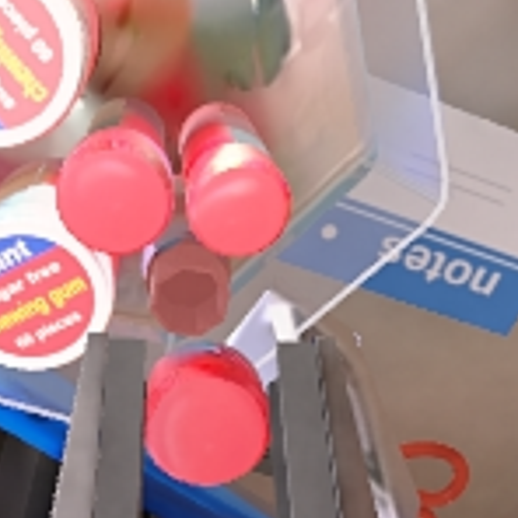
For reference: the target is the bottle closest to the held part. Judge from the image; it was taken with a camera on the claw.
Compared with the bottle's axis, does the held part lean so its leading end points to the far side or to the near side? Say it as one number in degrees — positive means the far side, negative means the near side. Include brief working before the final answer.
Leading end at (204, 397)
20 mm back along its center line: (207, 432)
If it were straight, that would be at (209, 447)
The difference has a component of 13.8 px to the near side
At about 3.81 px/mm, that's 13.8 / 3.81 = 3.6 mm
Its rear end leans asin(3.6 / 20) = 10° that way, so its leading end points to the far side
=> 10
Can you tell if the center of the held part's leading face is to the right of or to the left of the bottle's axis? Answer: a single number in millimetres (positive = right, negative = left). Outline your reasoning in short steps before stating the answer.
Leading end at (204, 397), bottle at (190, 301)
Gap along the axis ≈ 38.8 mm
Pushed straight on, it lands at (196, 324)
Its miss has a component of 4.4 px right
Scale that way ≈ 3.45 px/mm
Offset = 4.4 / 3.45 = 1.3 mm
=> 1.3
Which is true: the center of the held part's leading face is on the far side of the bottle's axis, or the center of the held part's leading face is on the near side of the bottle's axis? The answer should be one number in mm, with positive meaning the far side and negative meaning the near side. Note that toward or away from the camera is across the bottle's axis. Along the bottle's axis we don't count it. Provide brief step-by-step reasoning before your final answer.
Leading end at (204, 397), bottle at (190, 301)
Gap along the axis ≈ 38.8 mm
Pushed straight on, it lands at (196, 324)
Its miss has a component of 23.1 px to the far side
Scale that way ≈ 3.09 px/mm
Offset = 23.1 / 3.09 = 7.5 mm
=> 7.5
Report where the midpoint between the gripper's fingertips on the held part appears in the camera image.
(209, 367)
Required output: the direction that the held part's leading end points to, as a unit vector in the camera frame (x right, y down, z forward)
[-0.01, -0.24, 0.97]
